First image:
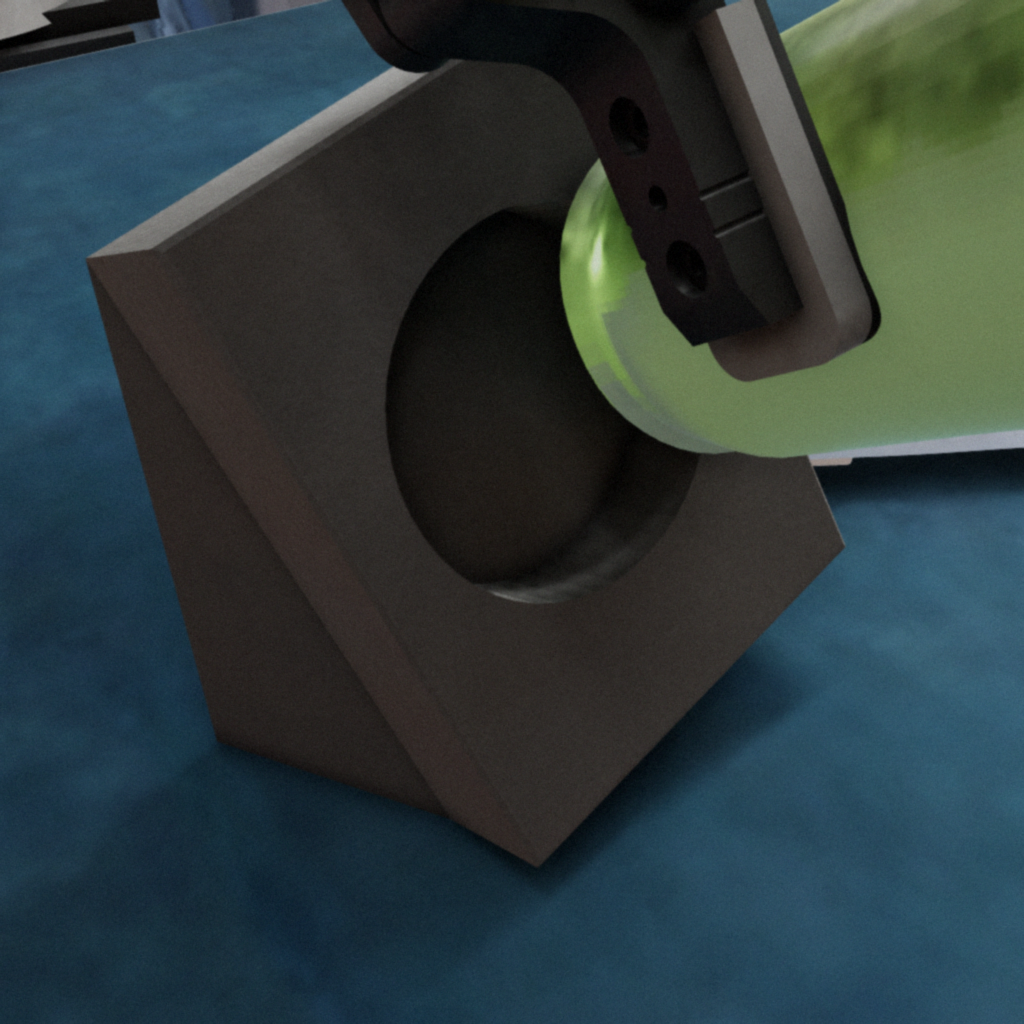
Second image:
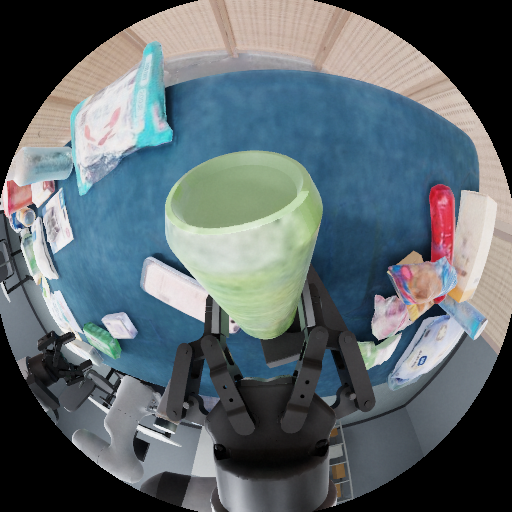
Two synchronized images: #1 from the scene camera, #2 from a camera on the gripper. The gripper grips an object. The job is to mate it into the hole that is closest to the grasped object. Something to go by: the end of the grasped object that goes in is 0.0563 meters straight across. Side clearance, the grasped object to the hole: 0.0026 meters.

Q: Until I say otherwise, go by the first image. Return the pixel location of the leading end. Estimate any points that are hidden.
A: [704, 286]

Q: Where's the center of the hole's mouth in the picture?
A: [560, 405]

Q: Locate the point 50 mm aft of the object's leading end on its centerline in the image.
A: [946, 210]

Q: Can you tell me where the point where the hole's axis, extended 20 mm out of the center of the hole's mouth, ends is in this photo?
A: [648, 412]

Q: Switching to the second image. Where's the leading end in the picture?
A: [266, 313]

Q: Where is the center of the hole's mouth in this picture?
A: [292, 305]

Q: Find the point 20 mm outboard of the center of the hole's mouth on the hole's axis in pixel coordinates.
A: [292, 295]

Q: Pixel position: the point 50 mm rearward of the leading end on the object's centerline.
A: [262, 295]

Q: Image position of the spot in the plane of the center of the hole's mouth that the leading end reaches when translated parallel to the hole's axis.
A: [267, 316]

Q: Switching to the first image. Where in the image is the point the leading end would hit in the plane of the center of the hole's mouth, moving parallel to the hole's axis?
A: [673, 287]

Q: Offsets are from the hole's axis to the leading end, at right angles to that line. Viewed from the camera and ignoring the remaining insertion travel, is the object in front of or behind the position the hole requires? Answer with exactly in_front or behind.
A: behind

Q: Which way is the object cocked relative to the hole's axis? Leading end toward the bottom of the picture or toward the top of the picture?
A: Down

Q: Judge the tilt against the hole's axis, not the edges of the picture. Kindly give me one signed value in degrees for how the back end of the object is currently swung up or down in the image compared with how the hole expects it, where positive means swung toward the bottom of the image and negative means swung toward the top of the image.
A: -8.6°

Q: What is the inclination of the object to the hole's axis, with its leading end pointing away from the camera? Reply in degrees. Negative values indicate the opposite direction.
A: 8.0

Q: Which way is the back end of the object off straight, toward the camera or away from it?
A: Toward the camera, by 8.0°.
